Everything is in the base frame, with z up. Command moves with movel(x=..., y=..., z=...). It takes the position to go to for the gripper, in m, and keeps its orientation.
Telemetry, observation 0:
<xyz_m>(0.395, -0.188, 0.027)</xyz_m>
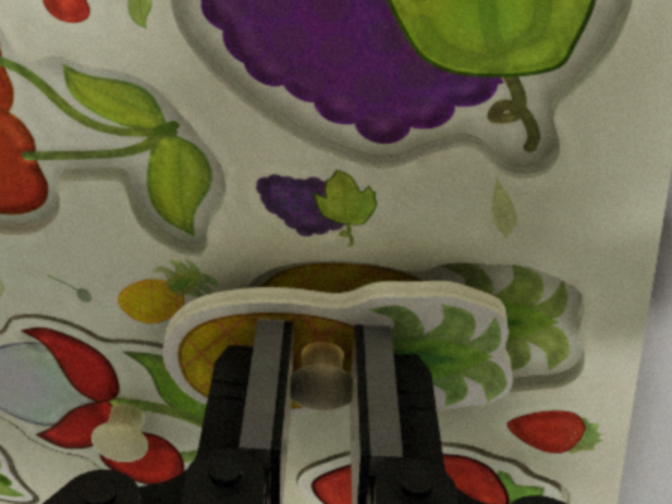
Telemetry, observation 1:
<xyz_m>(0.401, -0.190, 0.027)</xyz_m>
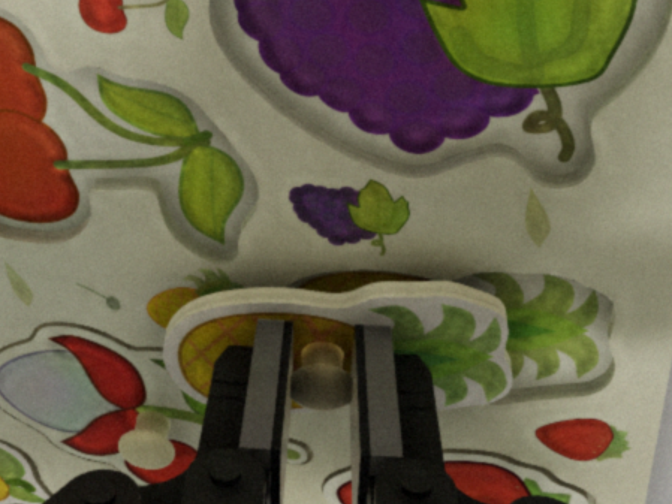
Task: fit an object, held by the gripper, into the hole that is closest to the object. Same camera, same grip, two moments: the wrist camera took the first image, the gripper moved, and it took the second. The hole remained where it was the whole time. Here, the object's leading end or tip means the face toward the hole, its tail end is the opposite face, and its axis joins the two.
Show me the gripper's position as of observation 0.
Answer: (0.395, -0.188, 0.027)
